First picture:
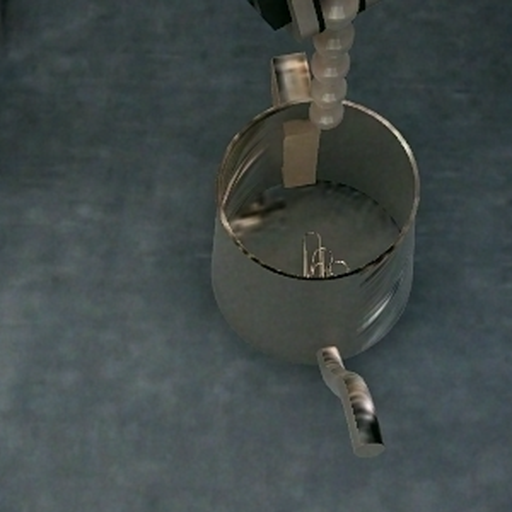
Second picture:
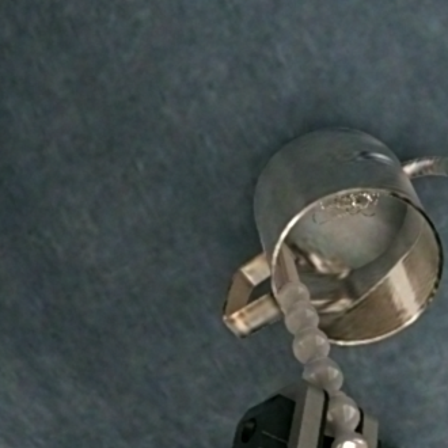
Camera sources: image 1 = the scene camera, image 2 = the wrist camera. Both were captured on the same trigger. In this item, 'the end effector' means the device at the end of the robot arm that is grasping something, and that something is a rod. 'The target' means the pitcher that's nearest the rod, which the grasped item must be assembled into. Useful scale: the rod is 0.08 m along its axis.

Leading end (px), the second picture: [293, 294]
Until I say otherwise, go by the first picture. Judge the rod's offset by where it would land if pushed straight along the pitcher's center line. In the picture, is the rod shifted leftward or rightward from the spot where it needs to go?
It's shifted rightward.
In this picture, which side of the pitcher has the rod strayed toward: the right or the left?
It has strayed toward the right.
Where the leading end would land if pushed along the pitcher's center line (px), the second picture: [293, 292]
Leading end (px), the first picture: [326, 114]
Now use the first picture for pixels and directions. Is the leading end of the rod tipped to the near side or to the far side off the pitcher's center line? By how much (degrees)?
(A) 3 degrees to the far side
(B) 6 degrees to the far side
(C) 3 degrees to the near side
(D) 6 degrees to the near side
B
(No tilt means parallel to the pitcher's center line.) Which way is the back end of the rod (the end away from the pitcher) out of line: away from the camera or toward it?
Toward it
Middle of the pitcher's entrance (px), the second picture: [359, 272]
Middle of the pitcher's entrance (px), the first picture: [316, 186]
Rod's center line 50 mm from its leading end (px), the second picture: [323, 376]
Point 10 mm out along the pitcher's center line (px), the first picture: [317, 171]
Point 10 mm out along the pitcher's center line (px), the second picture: [364, 285]
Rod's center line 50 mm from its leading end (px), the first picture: [333, 37]
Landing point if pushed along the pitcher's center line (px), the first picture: [326, 116]
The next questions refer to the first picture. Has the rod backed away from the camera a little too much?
Yes
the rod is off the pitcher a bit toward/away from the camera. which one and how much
away, 24.9 mm
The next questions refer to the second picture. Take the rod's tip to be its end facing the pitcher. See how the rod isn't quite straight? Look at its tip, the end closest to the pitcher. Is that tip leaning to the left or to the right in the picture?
Left
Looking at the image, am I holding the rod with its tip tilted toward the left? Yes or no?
Yes
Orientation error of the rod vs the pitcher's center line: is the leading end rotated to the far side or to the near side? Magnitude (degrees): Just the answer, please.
Far side, 1 degree
